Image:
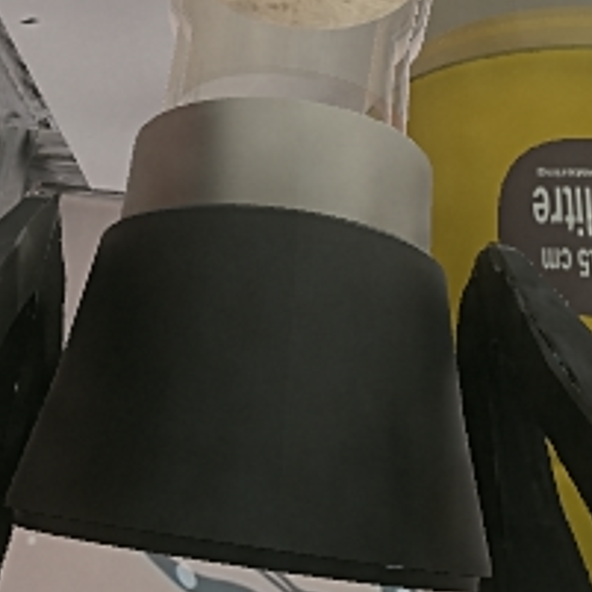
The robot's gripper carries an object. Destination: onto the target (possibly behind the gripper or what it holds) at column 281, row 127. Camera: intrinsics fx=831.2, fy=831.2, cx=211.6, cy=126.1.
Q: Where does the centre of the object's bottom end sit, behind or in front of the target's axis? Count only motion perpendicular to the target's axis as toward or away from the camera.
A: in front
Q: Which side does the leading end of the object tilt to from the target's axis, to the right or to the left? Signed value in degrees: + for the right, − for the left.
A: -1
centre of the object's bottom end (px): (280, 165)
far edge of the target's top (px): (276, 174)
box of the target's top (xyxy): [162, 65, 406, 175]
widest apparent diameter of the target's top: 247 px
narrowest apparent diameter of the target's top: 108 px
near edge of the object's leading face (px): (288, 97)
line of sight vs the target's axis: 64 degrees
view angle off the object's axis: 67 degrees
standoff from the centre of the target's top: 0.0075 m
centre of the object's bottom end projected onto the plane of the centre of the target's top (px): (285, 123)
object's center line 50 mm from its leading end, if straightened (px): (238, 506)
